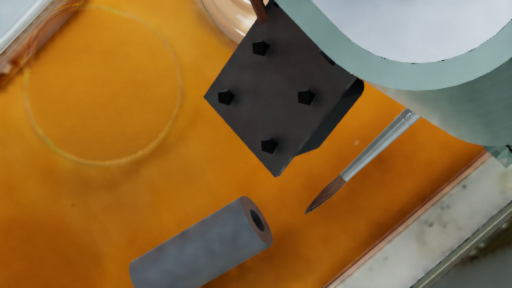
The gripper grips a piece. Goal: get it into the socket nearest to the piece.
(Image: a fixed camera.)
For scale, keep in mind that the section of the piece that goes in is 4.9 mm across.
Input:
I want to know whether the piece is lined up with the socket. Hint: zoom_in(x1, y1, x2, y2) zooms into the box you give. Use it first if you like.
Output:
zoom_in(220, 108, 400, 288)
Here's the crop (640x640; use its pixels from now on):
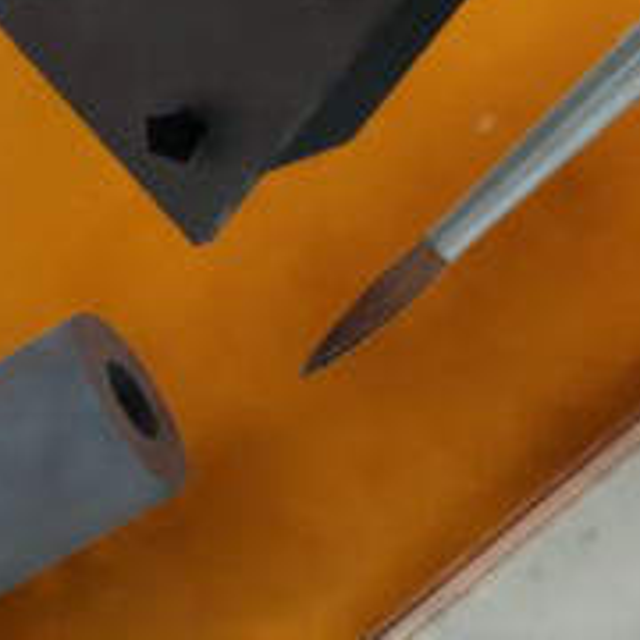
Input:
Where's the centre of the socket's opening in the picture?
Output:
(132, 400)
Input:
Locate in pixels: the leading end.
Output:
(301, 376)
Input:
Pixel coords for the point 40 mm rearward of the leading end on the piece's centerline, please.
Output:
(601, 96)
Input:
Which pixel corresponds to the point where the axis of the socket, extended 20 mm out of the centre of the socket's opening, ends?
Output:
(302, 301)
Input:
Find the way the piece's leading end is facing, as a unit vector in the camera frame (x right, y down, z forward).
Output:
[-0.71, 0.68, 0.17]
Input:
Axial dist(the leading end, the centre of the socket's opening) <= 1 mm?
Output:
no
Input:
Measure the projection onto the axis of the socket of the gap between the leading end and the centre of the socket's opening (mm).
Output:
16.1 mm
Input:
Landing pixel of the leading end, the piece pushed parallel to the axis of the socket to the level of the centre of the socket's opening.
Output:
(164, 455)
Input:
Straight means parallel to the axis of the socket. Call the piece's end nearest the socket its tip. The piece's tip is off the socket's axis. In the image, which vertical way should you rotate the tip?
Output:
Up
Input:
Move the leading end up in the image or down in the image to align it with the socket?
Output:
up
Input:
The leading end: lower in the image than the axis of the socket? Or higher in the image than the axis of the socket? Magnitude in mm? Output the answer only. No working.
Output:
lower, 6.3 mm
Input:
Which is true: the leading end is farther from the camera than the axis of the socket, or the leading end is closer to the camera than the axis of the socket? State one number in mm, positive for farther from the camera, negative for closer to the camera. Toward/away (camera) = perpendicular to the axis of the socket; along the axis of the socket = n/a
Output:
+0.1
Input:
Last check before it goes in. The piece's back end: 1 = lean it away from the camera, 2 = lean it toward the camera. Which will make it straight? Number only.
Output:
2
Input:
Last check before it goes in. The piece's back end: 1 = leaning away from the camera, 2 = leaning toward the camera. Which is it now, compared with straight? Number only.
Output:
1
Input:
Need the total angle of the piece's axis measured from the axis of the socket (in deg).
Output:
13°
